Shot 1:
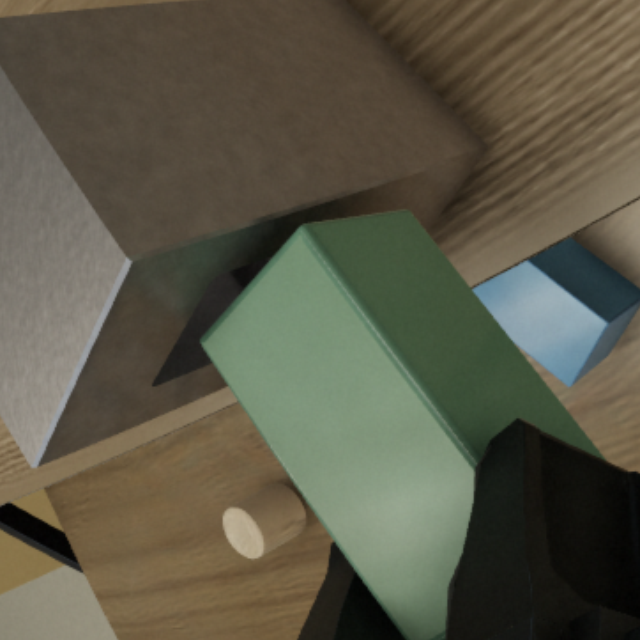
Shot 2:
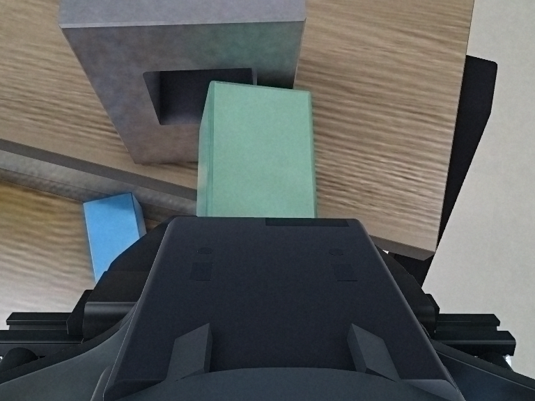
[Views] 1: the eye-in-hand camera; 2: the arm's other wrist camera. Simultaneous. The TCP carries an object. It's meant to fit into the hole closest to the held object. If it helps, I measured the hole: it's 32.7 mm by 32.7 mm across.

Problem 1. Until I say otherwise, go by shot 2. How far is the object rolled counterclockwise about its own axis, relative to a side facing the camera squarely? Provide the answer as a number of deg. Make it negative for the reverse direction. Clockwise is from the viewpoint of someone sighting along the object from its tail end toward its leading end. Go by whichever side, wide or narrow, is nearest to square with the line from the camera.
-12
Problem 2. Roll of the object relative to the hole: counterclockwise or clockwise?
Clockwise
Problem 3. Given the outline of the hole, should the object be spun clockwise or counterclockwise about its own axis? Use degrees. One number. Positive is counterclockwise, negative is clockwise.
11
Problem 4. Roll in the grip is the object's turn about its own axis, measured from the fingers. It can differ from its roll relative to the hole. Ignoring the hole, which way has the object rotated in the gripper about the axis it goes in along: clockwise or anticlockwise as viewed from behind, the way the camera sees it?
clockwise
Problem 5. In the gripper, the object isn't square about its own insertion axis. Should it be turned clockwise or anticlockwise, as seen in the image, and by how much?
anticlockwise, 10°
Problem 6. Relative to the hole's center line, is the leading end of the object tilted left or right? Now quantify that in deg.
Right, 3°
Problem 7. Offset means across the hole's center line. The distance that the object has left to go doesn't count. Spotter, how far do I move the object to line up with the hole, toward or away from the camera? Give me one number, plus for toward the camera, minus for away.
+0.9 mm
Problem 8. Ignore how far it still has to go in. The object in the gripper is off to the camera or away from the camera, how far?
Away from the camera, 0.9 mm.
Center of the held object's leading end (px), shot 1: (303, 272)
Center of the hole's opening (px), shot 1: (251, 309)
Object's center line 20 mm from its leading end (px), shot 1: (374, 369)
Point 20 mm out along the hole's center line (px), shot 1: (320, 397)
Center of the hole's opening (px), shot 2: (204, 99)
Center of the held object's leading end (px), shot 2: (252, 110)
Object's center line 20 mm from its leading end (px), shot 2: (252, 168)
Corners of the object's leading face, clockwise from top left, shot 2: (210, 77), (312, 89), (285, 136), (199, 128)
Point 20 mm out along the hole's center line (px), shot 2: (206, 157)
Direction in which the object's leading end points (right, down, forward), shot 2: [-0.02, -0.94, 0.35]
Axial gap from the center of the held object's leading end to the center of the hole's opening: 0.40 cm
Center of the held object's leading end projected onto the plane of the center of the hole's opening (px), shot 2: (251, 98)
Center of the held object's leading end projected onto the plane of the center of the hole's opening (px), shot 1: (289, 254)
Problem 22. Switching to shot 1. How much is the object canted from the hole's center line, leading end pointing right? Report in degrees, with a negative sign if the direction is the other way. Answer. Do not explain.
3
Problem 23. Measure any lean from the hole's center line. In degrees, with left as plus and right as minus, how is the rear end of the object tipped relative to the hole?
+3°
